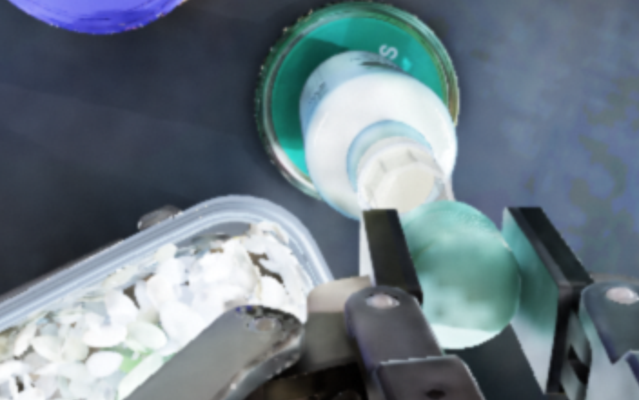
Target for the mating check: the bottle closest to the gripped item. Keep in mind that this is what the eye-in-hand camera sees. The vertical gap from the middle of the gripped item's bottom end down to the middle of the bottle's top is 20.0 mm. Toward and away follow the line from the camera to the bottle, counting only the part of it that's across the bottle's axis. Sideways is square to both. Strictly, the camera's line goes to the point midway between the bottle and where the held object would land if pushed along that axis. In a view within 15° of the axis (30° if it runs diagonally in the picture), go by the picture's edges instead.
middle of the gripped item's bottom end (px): (441,254)
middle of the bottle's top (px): (413,204)
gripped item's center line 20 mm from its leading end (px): (459,291)
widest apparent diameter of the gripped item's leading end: 116 px
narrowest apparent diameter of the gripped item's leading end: 105 px
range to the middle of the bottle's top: 19.7 cm
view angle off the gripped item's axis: 23 degrees
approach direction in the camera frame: [-0.03, -0.31, 0.95]
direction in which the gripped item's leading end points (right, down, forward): [-0.02, -0.35, 0.94]
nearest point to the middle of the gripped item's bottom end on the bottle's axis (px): (427,228)
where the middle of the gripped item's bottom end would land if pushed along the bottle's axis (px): (425,228)
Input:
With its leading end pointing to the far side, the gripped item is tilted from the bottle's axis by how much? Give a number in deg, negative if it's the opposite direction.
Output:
-2
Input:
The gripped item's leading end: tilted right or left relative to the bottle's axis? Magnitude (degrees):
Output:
right, 2 degrees
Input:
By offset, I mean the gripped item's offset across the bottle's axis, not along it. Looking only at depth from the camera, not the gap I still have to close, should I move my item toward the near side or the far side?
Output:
Toward the near side.
